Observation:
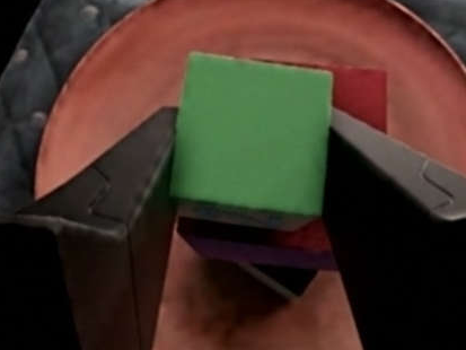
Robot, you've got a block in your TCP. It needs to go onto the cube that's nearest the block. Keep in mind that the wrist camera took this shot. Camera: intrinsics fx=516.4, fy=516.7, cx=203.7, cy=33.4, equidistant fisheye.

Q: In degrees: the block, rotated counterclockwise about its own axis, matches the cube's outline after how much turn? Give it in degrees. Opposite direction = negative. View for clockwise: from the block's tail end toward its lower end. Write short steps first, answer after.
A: Across its lower end, its midline runs from [181, 156] to [300, 173]
Matched to the cube, that would run from [181, 155] to [300, 173]
So it's rolled about 0°
=> 0

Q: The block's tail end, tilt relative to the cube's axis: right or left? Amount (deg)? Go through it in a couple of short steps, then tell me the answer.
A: Lower end at [241, 165]
20 mm back along its center line: [249, 143]
If it were straight, that would be at [237, 137]
The difference has a component of 11.8 px right
At about 4.96 px/mm, that's 11.8 / 4.96 = 2.4 mm
Its tail end leans asin(2.4 / 20) = 7° that way, so its lower end points left
=> right, 7°

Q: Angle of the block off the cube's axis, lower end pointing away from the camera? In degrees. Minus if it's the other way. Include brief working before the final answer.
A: If it were straight, the block would be seen about 17° from end-on
It's seen about 14° from end-on
Its tail end leans 17 - 14 = 3° towards the camera, so its lower end points away from the camera
=> 3

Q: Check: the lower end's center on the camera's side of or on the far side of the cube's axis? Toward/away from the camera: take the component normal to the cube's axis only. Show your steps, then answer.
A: Lower end at [241, 165], cube at [289, 148]
Gap along the axis ≈ 5.1 mm
Pushed straight on, it lands at [242, 170]
Its miss has a component of 23.0 px towards the camera
Scale that way ≈ 3.83 px/mm
Offset = 23.0 / 3.83 = 6.0 mm
=> camera's side

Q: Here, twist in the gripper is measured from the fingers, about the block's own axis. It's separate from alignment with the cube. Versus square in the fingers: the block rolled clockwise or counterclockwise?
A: clockwise

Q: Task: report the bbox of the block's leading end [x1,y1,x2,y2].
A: [170, 100, 305, 232]

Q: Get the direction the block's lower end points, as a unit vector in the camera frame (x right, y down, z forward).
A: [-0.01, 0.46, 0.89]

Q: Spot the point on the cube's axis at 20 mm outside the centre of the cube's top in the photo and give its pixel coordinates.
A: [294, 119]

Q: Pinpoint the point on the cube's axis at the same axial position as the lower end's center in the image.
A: [290, 141]

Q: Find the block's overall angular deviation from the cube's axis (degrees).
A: 8°
